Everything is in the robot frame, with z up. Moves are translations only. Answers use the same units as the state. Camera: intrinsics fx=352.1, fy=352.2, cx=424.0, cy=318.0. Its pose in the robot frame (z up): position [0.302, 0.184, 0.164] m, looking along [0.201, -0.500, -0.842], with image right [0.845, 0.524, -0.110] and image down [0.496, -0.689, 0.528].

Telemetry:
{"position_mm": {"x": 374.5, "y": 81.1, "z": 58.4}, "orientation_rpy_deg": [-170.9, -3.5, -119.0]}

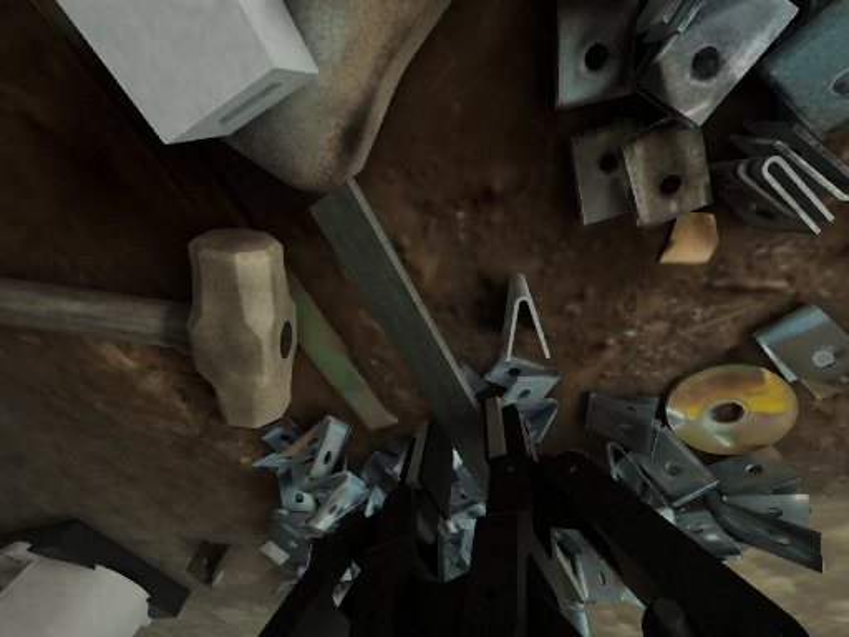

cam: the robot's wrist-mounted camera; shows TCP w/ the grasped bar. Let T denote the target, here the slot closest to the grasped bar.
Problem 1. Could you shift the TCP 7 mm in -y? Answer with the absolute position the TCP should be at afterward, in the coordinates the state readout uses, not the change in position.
{"x": 374.5, "y": 74.1, "z": 58.4}
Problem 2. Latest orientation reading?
[-170.9, -3.5, -119.0]
